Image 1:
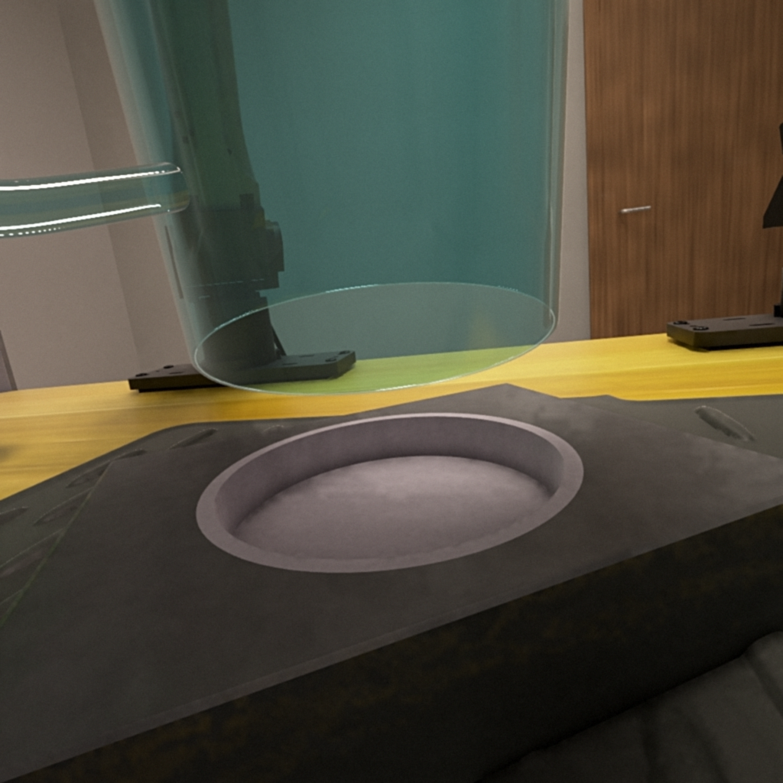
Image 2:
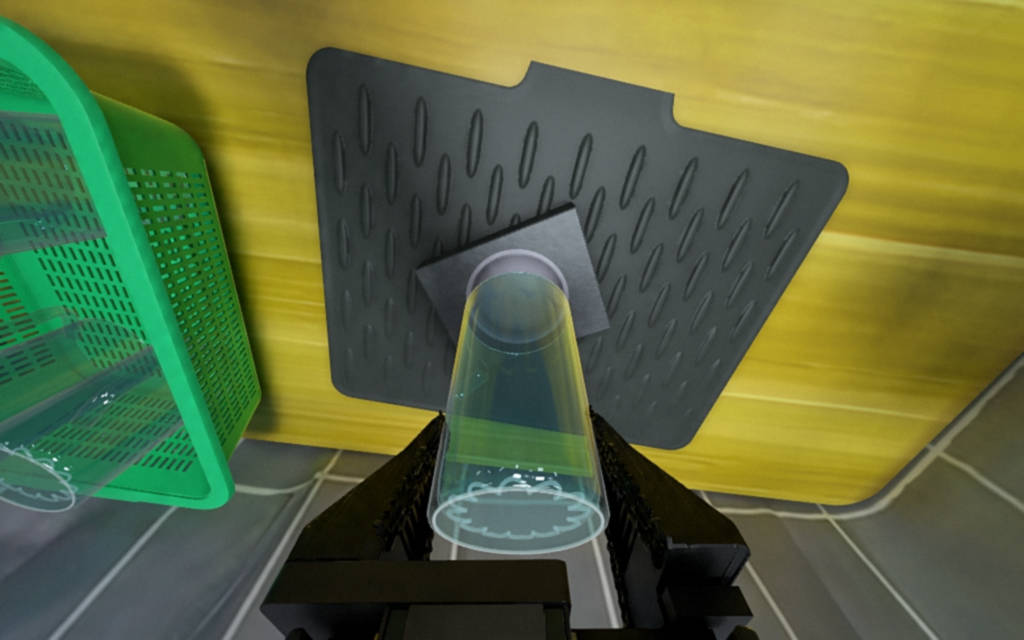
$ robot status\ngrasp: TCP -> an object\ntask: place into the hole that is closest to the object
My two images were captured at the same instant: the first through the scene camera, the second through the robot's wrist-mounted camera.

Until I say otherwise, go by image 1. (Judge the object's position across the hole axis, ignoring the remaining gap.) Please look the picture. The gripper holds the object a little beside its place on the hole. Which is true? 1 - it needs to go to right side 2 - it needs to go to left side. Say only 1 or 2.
2

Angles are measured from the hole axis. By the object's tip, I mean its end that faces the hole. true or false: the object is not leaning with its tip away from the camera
false
